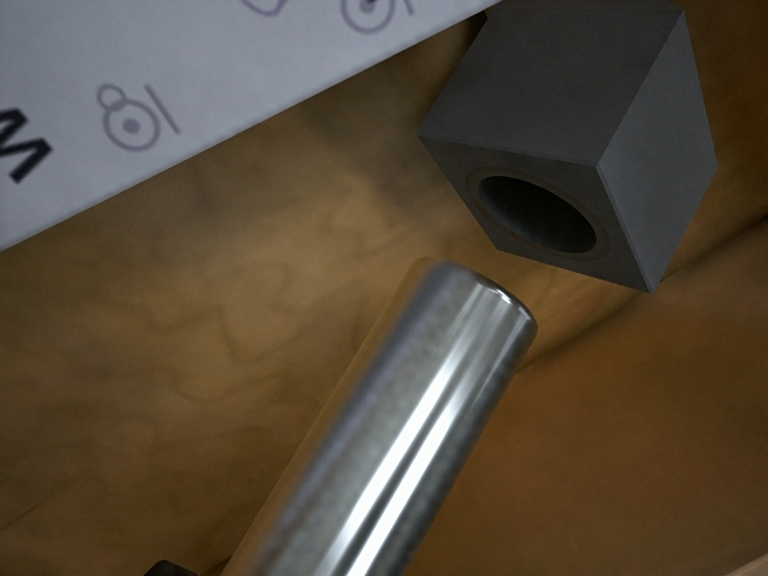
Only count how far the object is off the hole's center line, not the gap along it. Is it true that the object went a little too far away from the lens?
No
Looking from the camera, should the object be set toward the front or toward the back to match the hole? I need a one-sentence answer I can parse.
It should be set toward the back.
